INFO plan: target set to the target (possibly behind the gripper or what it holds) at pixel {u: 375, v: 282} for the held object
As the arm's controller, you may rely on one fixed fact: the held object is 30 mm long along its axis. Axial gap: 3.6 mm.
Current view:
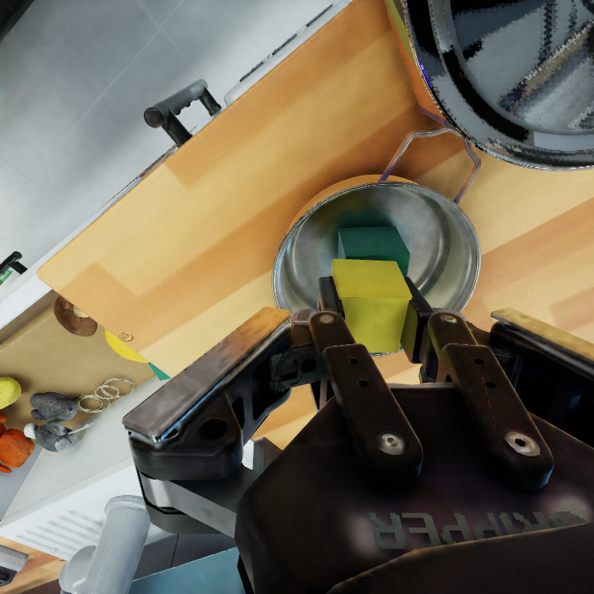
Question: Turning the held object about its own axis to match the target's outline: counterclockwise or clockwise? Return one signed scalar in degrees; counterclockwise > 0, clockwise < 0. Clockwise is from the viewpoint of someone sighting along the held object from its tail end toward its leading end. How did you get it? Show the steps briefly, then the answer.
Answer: Across its leading end, its midline runs from [328, 285] to [389, 287]
Matched to the target, that would run from [328, 287] to [390, 284]
So it's rolled about 6° clockwise
Answer: 6
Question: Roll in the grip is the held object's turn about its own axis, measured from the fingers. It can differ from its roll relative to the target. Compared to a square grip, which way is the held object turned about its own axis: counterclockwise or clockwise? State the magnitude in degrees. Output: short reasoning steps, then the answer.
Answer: Across its leading end, its midline runs from [328, 285] to [389, 287]
Square in the fingers, that would run from [328, 286] to [390, 285]
So it's rolled about 3° clockwise
Answer: clockwise, 3°
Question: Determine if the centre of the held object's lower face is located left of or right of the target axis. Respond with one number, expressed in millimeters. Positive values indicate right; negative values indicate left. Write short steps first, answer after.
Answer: Leading end at [359, 286], target at [375, 282]
Gap along the axis ≈ 3.6 mm
Pushed straight on, it lands at [358, 281]
Its miss has a component of 16.3 px left
Scale that way ≈ 2.13 px/mm
Offset = 16.3 / 2.13 = 7.7 mm
Answer: -7.7
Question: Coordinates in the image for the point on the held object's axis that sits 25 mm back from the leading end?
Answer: [368, 320]
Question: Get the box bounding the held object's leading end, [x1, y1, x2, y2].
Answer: [325, 258, 396, 311]
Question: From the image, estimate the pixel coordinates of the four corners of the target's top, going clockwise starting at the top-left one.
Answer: [345, 256], [411, 253], [403, 305], [343, 308]
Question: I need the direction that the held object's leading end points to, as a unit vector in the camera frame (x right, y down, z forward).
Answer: [-0.02, -0.59, 0.81]
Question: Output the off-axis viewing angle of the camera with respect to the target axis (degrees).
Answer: 35°
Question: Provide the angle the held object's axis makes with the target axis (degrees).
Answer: 0°
